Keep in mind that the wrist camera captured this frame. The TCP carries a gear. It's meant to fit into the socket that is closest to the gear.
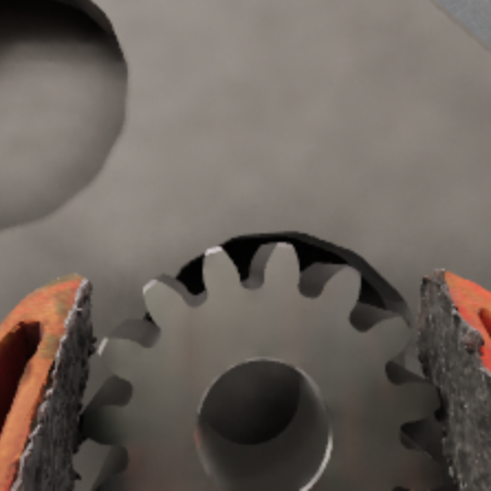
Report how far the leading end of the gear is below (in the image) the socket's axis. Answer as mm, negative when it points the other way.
0
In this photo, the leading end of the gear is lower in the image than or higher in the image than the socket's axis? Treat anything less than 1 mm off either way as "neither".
neither
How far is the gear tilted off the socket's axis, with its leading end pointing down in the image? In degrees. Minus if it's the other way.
-1
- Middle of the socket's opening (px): (281, 387)
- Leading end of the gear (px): (248, 389)
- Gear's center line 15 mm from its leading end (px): (256, 410)
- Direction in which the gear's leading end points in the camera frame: [-0.02, 0.22, 0.98]
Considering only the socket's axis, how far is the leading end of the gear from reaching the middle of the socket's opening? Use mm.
Can't tell exactly from nearly end-on: about 0 to 4 mm. A look from the side would help.
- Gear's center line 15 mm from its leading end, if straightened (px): (255, 408)
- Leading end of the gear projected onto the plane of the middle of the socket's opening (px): (247, 386)
